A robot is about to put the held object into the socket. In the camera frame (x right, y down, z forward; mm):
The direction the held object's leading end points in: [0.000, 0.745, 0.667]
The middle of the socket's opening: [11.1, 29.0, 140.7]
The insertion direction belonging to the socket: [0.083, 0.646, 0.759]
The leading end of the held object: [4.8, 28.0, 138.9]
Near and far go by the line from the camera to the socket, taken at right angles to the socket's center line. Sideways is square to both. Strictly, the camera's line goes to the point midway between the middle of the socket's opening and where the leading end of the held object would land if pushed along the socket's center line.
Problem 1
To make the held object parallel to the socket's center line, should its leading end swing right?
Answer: Yes
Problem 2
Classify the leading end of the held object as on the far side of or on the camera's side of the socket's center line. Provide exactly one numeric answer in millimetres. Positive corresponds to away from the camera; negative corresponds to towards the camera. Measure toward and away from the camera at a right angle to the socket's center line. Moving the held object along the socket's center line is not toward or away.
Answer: -0.2
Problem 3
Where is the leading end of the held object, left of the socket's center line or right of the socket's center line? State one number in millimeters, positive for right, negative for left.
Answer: -6.2
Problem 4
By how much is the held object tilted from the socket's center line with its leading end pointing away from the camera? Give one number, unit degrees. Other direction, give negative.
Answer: -8
